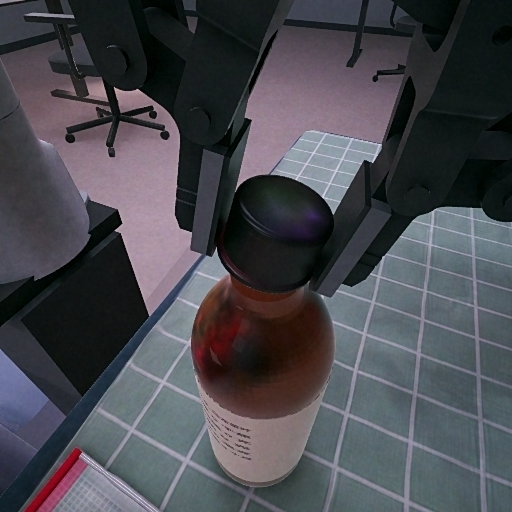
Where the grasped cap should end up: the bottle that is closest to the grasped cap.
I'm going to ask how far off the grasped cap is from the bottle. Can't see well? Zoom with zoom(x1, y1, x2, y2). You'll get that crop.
zoom(170, 140, 360, 330)
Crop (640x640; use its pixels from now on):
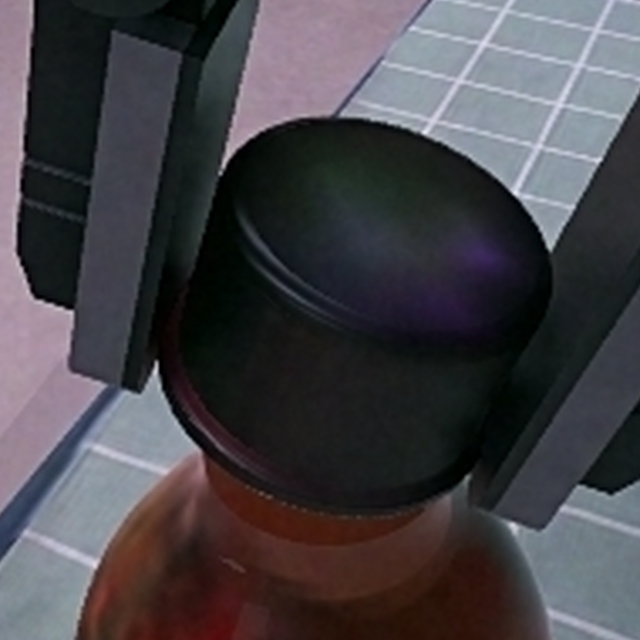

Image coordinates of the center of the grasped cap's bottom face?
(325, 378)

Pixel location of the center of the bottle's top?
(325, 448)

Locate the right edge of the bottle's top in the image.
(449, 455)

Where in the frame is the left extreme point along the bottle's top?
(201, 441)

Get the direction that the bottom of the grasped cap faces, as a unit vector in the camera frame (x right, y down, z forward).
[-0.26, 0.65, 0.72]

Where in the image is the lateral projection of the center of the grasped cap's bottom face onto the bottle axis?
(329, 363)

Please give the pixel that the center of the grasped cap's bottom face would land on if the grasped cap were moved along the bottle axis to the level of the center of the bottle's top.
(320, 463)

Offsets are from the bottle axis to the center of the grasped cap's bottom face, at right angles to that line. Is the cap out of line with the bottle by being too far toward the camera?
Yes

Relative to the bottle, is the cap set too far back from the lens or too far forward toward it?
Too far forward toward the lens, 2.3 mm.

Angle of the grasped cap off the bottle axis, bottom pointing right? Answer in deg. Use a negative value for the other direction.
-14

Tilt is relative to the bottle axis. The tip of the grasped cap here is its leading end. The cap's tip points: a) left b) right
a

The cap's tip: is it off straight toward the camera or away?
Away, by 3°.
